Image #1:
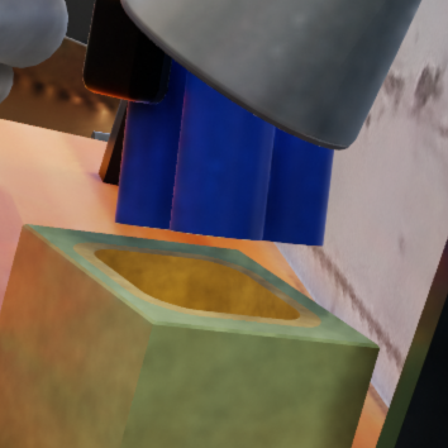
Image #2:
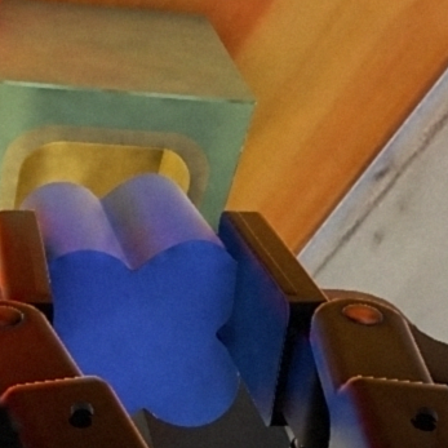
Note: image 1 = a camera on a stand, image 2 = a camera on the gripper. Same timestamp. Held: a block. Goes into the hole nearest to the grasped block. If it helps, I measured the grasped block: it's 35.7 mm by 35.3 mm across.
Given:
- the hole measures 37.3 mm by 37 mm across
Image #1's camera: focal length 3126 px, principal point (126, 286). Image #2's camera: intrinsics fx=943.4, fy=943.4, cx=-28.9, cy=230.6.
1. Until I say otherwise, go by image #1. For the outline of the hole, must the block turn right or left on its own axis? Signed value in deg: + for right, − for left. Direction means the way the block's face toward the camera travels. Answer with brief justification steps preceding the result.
Across its leading end, its midline runs from (153, 228) to (281, 240)
Matched to the hole, that would run from (144, 227) to (290, 241)
So it's rolled about 10° right
Answer: -10
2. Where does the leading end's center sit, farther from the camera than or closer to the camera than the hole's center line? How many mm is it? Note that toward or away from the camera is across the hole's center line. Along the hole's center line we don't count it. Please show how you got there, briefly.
Image #1: leading end at (218, 234), hole at (197, 283)
Image #2: leading end at (104, 257), hole at (96, 218)
Let g be the gap along the axis, d the offset away from image #1's camera, and s the offset to the right in image #1
s ≈ 1.6 mm
In image #1 it looks 10.9 mm out along the axis: 0.97 g + 0.24 d = 10.9
In image #2 it looks -0.3 mm across the axis (right is positive): 0.8 d + 0.6 s = -0.3
Solving: g = 11.6 mm, d = -1.6 mm
Answer: 1.6 mm closer
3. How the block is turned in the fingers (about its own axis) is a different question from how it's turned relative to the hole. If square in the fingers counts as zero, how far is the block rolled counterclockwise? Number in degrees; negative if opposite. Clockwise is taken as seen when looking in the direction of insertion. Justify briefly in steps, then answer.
Across its leading end, its midline runs from (153, 228) to (281, 240)
Square in the fingers, that would run from (148, 228) to (286, 241)
So it's rolled about 5° counterclockwise
Answer: 5
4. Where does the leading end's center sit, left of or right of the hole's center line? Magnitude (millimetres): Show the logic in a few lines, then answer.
Leading end at (218, 234), hole at (197, 283)
Gap along the axis ≈ 11.6 mm
Pushed straight in, it lands at (204, 287)
Its miss has a component of 8.0 px right
Scale that way ≈ 4.85 px/mm
Offset = 8.0 / 4.85 = 1.6 mm
Answer: 1.6 mm right
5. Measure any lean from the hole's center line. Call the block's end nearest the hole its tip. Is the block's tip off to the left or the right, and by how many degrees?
The right, 9°
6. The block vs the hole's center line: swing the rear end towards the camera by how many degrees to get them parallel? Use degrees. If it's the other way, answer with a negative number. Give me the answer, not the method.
11
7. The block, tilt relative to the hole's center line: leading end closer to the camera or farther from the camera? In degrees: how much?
11° closer
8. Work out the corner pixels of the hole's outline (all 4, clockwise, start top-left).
(79, 245), (229, 262), (316, 323), (161, 306)
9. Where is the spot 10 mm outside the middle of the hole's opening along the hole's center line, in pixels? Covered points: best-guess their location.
(209, 238)
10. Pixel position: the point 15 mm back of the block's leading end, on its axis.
(226, 162)
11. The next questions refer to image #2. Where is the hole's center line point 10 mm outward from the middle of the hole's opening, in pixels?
(102, 244)
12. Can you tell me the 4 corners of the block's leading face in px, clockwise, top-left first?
(15, 183), (187, 169), (187, 327), (25, 339)
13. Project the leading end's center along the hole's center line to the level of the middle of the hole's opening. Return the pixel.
(97, 227)
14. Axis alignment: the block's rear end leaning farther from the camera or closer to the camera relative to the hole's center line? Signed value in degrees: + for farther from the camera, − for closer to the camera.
-14
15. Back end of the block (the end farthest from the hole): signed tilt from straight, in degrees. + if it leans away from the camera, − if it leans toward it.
-14°
